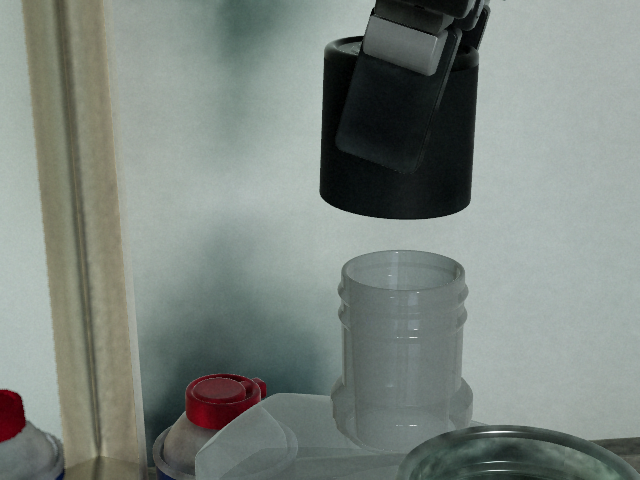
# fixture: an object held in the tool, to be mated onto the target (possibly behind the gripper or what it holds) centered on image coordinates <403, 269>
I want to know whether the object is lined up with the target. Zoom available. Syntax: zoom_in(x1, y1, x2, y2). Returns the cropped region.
zoom_in(270, 130, 510, 370)
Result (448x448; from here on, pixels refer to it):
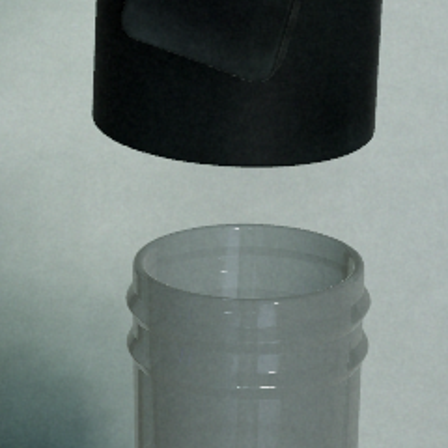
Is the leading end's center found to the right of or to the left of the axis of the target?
Left
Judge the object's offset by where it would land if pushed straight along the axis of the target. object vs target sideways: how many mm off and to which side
2.5 mm, left
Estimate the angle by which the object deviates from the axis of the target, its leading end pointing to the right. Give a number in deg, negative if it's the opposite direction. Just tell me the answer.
-2.4
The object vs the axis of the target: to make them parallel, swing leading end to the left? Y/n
No
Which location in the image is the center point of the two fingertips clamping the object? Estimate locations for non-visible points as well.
[234, 26]
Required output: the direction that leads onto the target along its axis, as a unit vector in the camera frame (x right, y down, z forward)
[0.01, 0.95, 0.31]
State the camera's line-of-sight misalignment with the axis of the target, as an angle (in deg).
70.2°
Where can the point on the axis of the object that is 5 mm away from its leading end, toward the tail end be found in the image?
[234, 91]
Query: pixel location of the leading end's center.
[232, 124]
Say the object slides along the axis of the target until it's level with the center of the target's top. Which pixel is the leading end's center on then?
[231, 260]
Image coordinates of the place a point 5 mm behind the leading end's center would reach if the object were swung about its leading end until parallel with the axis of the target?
[233, 91]
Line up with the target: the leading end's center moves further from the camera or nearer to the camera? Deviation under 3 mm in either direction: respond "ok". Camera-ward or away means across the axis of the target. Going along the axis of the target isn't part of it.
ok
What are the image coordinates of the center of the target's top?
[248, 259]
